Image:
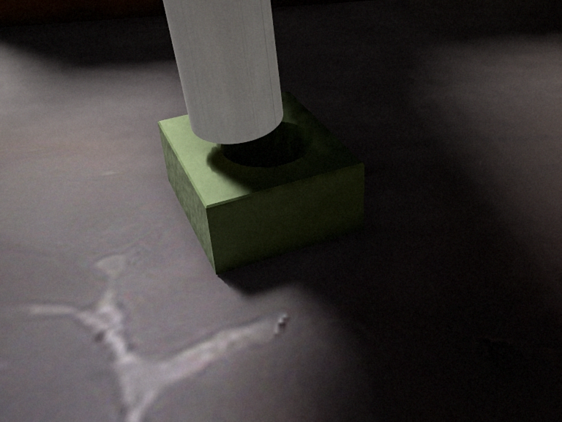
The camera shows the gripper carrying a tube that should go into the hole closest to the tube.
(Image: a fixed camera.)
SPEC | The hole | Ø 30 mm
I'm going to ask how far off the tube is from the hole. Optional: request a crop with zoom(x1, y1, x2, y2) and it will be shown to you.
zoom(120, 0, 400, 280)
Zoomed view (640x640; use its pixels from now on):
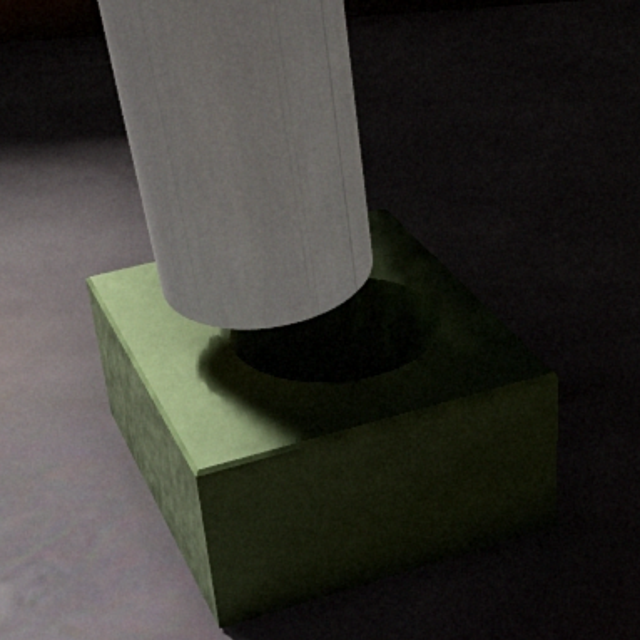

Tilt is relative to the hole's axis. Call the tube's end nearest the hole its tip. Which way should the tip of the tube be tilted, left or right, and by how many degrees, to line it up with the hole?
Left, 2.6 degrees

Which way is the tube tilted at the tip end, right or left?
Right

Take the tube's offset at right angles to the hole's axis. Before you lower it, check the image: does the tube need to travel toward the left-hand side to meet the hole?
No

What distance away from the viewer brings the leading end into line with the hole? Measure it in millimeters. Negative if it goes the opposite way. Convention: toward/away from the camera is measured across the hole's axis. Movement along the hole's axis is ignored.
1.6

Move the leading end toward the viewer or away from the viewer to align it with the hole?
Away

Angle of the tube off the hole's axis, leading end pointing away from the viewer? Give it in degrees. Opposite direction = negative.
3.6

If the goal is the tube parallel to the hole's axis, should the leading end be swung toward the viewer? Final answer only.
Yes

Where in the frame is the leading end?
(266, 269)

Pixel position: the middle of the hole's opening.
(335, 326)

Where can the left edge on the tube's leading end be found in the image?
(161, 284)

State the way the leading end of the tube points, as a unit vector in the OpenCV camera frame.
[0.10, 0.77, 0.63]

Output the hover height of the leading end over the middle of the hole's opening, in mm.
10.6 mm

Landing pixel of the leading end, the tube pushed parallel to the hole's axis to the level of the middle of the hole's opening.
(274, 337)

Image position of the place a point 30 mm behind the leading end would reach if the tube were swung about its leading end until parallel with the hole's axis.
(242, 53)

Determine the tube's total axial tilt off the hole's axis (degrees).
4.5°
